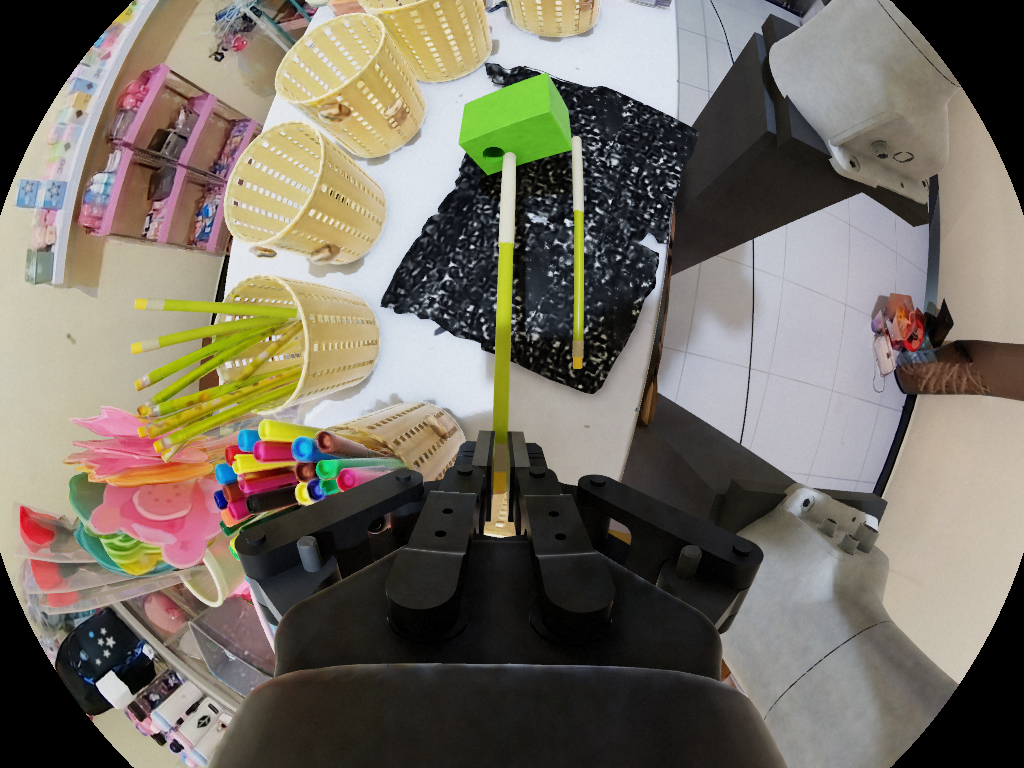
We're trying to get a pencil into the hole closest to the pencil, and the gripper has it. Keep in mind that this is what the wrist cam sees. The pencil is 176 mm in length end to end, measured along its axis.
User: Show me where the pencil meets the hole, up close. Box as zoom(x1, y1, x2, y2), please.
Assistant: zoom(460, 120, 560, 220)
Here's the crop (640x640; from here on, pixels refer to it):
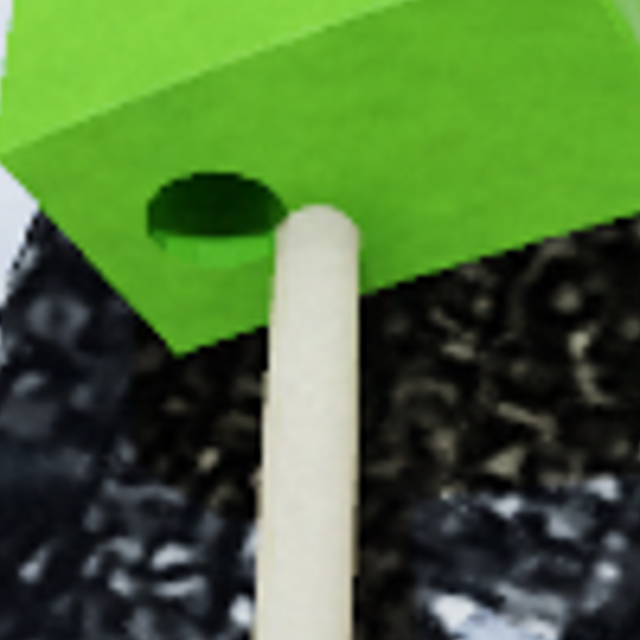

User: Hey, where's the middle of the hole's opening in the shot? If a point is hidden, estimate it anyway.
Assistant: [216, 220]

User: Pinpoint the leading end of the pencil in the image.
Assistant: [318, 225]

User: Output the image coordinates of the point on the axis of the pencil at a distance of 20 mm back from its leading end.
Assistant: [312, 385]

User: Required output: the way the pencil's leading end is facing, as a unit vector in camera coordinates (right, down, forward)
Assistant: [0.02, -0.98, 0.18]

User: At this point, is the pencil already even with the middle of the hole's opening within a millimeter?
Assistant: Yes

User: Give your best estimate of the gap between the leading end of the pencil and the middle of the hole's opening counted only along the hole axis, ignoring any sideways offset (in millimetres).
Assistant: 0 mm

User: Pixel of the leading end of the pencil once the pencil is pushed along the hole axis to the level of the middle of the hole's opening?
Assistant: [318, 222]

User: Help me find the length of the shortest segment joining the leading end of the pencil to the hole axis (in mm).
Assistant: 9 mm
